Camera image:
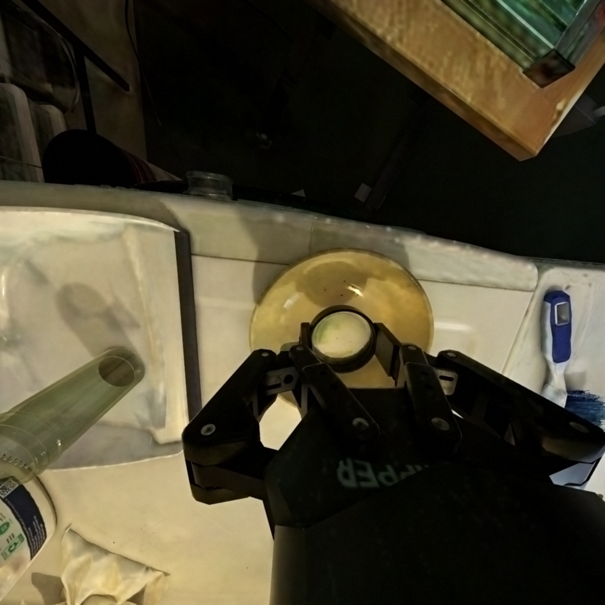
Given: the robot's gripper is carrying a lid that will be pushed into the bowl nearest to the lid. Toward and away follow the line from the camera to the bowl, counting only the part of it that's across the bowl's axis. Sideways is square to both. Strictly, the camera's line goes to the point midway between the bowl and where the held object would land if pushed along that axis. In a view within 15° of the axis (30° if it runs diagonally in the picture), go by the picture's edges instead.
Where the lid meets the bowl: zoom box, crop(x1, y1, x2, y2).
crop(170, 110, 480, 420)
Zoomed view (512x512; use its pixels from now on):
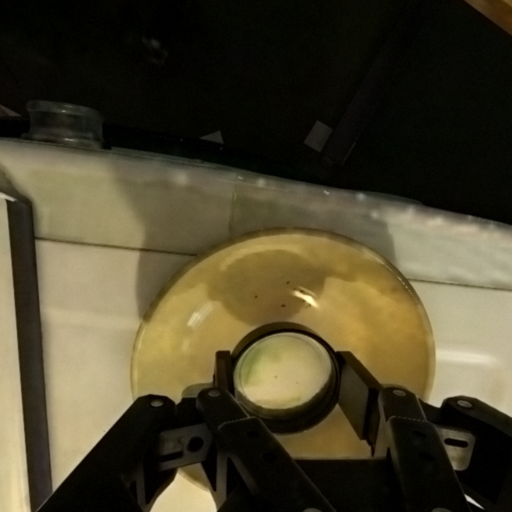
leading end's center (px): (280, 372)
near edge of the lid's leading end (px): (261, 325)
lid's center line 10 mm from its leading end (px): (284, 382)
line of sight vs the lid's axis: 26°
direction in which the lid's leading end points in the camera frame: [-0.03, -0.27, 0.96]
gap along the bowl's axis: 2.3 mm
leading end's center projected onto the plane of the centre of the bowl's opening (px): (279, 370)
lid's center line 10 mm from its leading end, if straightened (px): (284, 382)

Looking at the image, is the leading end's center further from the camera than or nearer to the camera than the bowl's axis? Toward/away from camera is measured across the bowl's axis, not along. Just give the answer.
nearer

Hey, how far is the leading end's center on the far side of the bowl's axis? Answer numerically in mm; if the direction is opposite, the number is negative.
-6.5
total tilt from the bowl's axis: 1°
